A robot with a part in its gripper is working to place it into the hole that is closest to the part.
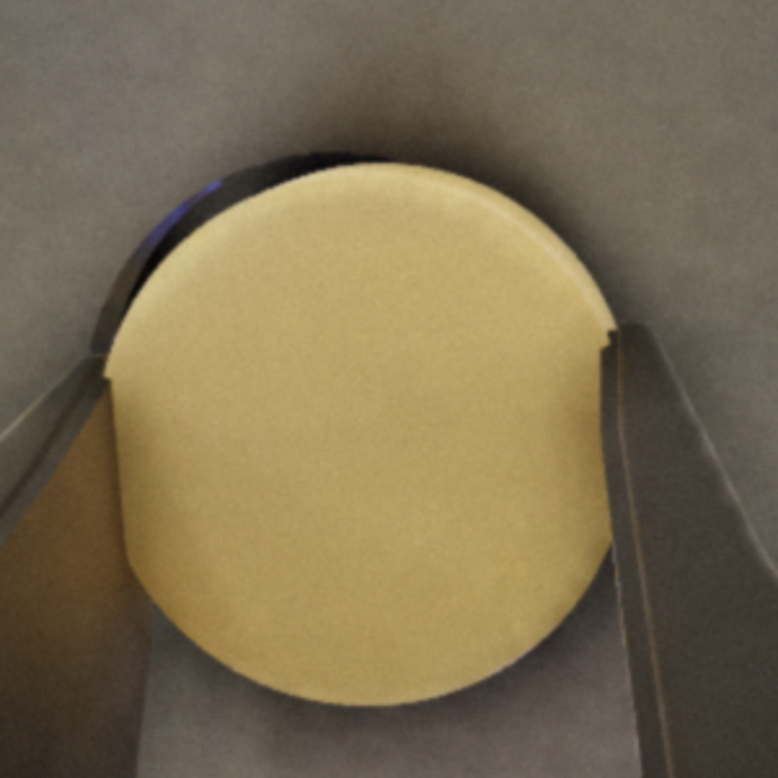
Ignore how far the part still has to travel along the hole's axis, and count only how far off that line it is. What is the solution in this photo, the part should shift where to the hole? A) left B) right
A
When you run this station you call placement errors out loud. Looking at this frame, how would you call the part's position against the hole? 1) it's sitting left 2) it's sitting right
2
